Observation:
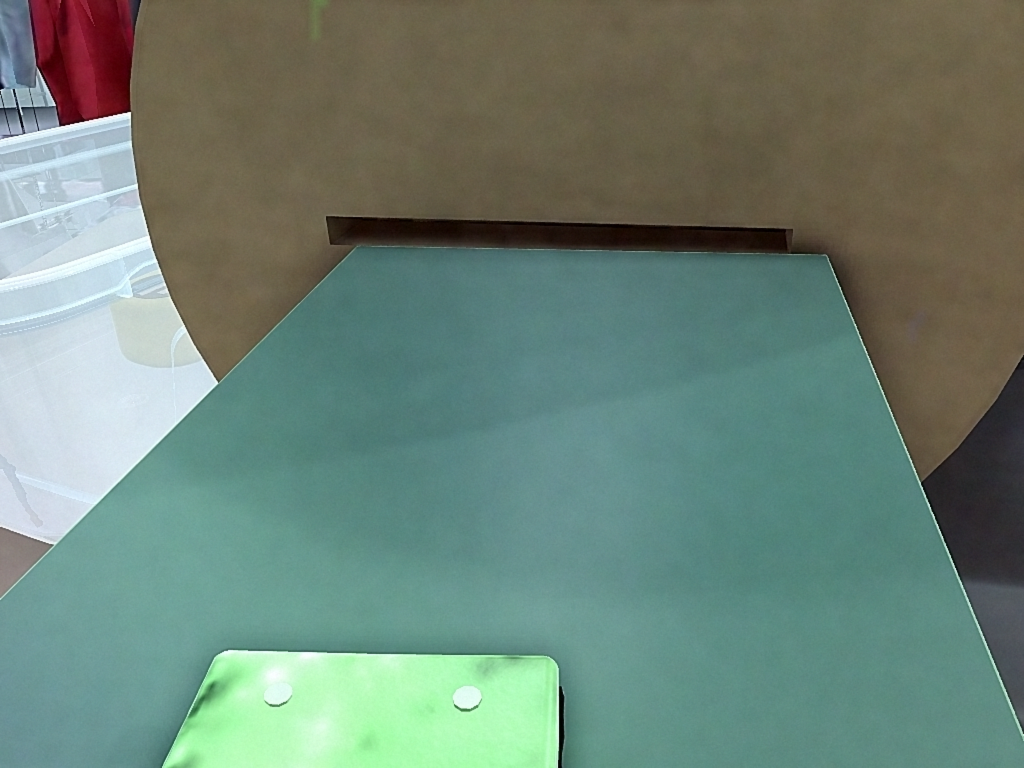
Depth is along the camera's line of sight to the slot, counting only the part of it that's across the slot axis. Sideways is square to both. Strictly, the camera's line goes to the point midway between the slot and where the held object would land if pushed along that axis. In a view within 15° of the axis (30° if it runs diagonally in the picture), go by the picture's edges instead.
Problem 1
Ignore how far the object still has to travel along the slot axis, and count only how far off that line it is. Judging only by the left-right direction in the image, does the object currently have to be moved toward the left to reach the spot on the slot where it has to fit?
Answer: Yes
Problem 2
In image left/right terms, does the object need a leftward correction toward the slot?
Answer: Yes
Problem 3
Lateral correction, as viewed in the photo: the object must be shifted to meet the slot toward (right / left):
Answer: Left
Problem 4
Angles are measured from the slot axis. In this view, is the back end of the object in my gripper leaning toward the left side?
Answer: No
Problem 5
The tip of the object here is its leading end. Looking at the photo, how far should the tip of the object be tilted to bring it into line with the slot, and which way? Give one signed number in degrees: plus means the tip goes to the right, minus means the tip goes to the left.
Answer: 4°
